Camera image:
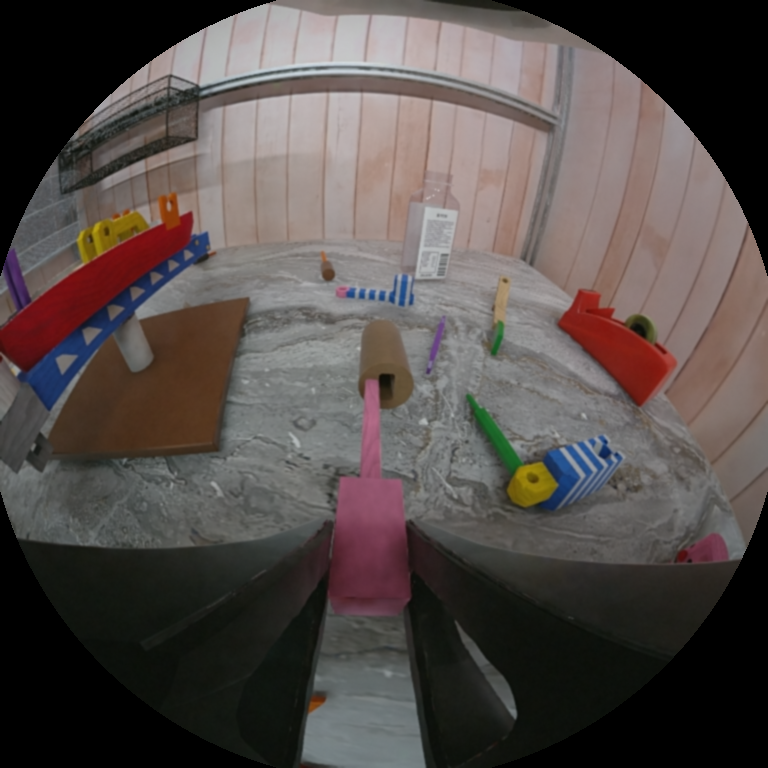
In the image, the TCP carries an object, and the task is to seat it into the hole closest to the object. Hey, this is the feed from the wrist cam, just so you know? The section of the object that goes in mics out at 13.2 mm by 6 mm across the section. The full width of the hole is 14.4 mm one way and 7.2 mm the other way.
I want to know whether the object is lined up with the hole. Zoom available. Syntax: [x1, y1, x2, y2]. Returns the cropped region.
[310, 350, 450, 490]
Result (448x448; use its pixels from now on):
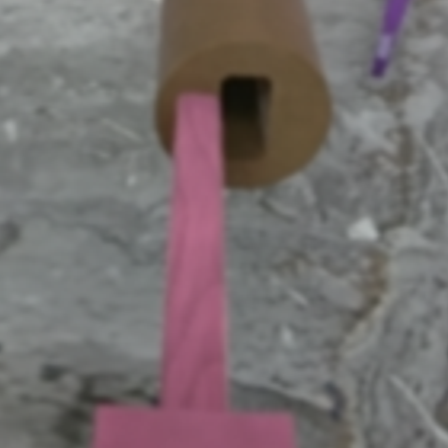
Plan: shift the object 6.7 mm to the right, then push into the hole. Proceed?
Not yet. Twist the object 2 degrees anticlockwise, as seen from its tail end. Then make that move, and slide it straight in.
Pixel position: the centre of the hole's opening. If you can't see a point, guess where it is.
(244, 119)
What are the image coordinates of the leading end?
(197, 121)
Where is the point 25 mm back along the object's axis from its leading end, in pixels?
(194, 231)
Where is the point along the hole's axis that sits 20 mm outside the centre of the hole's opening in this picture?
(253, 205)
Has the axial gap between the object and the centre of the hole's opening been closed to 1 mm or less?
Yes
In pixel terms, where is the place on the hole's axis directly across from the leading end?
(244, 120)
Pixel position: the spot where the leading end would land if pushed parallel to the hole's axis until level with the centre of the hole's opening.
(197, 120)
